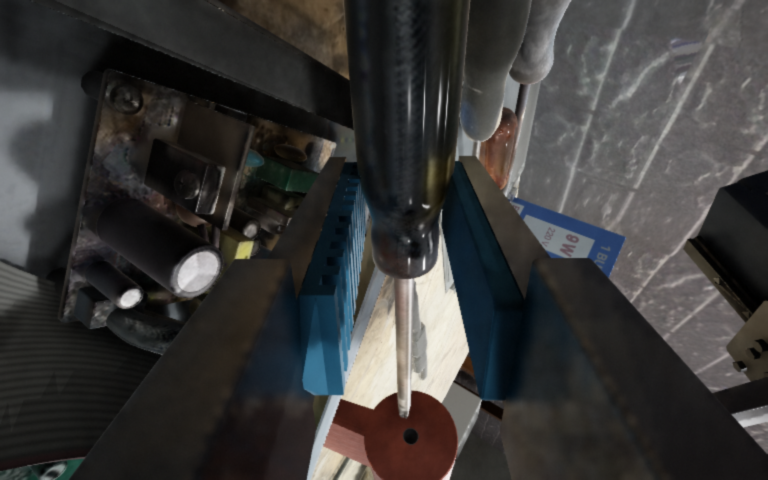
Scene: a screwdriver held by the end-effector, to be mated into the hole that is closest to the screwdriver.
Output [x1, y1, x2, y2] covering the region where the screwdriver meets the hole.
[360, 370, 460, 470]
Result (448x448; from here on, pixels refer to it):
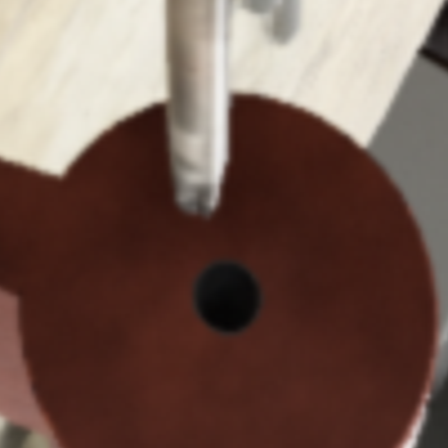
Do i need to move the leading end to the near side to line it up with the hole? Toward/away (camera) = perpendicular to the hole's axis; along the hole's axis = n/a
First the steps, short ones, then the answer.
Leading end at x=198, y=207, hole at x=227, y=297
Gap along the axis ≈ 10.1 mm
Pushed straight in, it lands at x=200, y=242
Its miss has a component of 55.1 px to the far side
Scale that way ≈ 10.9 px/mm
Offset = 55.1 / 10.9 = 5.1 mm
=> yes
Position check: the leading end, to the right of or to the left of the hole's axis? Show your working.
Leading end at x=198, y=207, hole at x=227, y=297
Gap along the axis ≈ 10.1 mm
Pushed straight in, it lands at x=200, y=242
Its miss has a component of 24.7 px left
Scale that way ≈ 10.27 px/mm
Offset = 24.7 / 10.27 = 2.4 mm
=> left
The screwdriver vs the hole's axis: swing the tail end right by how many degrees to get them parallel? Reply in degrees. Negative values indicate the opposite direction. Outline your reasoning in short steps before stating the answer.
Leading end at x=198, y=207
30 mm back along its center line: x=199, y=62
If it were straight, that would be at x=192, y=81
The difference has a component of 7.7 px right
At about 12.19 px/mm, that's 7.7 / 12.19 = 0.6 mm
Its tail end leans asin(0.6 / 30) = 1° that way, so its leading end points left
=> -1
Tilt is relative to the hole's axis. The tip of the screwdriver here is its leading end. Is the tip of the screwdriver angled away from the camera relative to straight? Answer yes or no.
no
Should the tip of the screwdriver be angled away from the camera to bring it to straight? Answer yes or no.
yes
